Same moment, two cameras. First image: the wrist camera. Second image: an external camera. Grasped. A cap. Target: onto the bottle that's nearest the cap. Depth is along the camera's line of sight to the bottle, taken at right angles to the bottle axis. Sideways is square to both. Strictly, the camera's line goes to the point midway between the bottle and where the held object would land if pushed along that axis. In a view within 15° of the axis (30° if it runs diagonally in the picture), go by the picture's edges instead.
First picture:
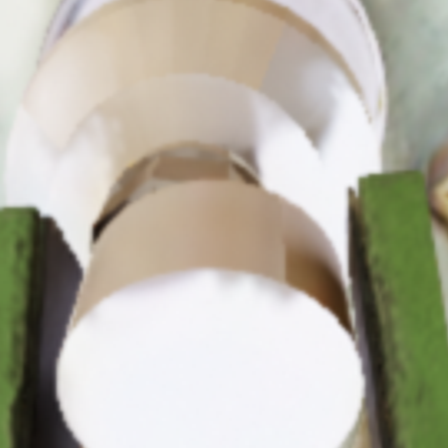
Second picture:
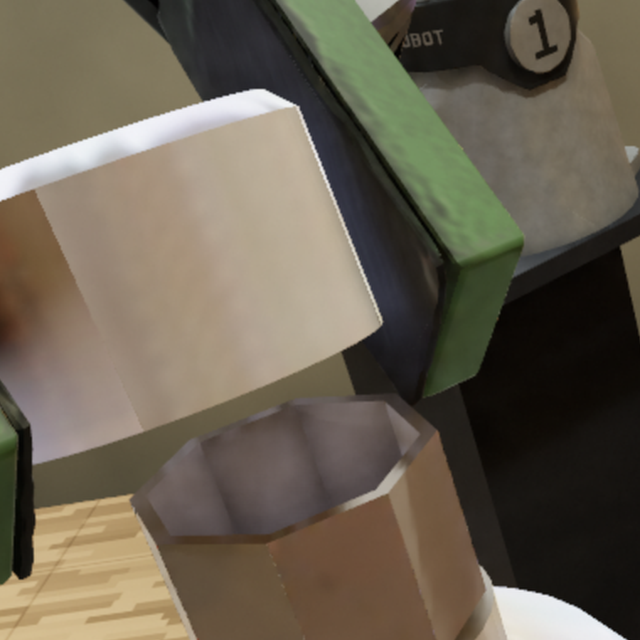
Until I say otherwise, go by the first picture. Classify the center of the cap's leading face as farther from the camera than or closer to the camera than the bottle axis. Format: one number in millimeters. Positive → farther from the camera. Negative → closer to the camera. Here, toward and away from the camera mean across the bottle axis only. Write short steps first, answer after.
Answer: The first picture: leading end at (216, 294), bottle at (183, 272)
The second picture: leading end at (196, 391), bottle at (282, 465)
Let g be the gap along the axis, d the offset away from the first picture's camera, and s the offset to the right in the first picture
s ≈ 4.6 mm
In the first picture it looks 2.1 mm out along the axis: 0.33 g + 0.94 d - 0.06 s = 2.1
In the second picture it looks 8.0 mm out along the axis: 0.91 g + 0.41 d - 0.06 s = 8.0
Solving: g = 9.5 mm, d = -0.8 mm
=> -0.8
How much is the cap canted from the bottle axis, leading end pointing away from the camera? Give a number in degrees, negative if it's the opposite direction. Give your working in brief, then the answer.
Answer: Leading end at (216, 294)
20 mm back along its center line: (211, 406)
If it were straight, that would be at (213, 362)
The difference has a component of 47.1 px farther from the camera
At about 8.68 px/mm, that's 47.1 / 8.68 = 5.4 mm
Its tail end leans asin(5.4 / 20) = 16° that way, so its leading end points closer to the camera
=> -16
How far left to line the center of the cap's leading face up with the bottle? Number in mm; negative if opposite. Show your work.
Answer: Leading end at (216, 294), bottle at (183, 272)
Gap along the axis ≈ 9.4 mm
Pushed straight on, it lands at (217, 270)
Its miss has a component of 33.3 px right
Scale that way ≈ 7.18 px/mm
Offset = 33.3 / 7.18 = 4.6 mm
=> 4.6
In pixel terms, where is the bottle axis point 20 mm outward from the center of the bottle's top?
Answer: (174, 328)
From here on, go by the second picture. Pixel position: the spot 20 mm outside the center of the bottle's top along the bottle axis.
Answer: (203, 251)
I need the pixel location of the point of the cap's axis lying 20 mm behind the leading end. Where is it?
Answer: (92, 155)
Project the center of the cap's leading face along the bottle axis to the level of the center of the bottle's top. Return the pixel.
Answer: (234, 488)
